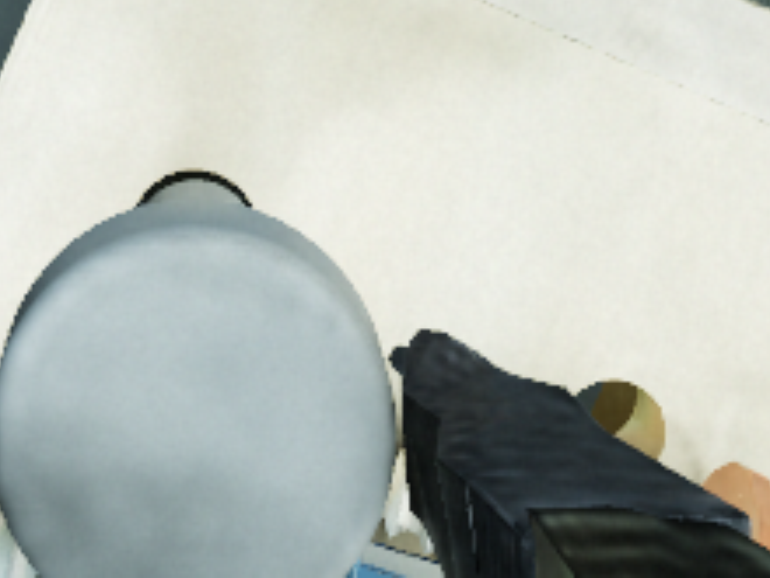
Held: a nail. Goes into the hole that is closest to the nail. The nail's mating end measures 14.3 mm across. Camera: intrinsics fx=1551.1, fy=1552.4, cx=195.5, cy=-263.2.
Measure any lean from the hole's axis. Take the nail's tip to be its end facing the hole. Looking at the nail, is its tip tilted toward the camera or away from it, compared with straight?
away
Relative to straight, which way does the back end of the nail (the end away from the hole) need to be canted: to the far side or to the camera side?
Far side
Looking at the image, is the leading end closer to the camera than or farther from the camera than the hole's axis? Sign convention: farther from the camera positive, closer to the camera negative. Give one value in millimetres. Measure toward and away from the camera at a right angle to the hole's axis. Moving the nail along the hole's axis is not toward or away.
-1.6
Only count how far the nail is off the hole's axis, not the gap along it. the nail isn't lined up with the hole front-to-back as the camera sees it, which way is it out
forward, toward the camera
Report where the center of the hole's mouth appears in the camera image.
[193, 234]
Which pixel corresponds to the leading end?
[194, 241]
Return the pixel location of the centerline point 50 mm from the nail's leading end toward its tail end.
[192, 417]
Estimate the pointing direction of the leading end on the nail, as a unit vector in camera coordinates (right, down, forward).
[0.00, 0.04, 1.00]
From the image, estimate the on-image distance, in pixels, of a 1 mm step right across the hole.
8.5
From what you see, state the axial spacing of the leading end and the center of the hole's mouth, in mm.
7.7 mm
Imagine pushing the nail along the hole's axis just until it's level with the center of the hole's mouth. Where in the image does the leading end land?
[194, 220]
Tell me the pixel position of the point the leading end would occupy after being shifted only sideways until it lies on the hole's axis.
[194, 256]
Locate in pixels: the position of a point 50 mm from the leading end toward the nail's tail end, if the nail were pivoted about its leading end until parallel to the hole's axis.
[198, 439]
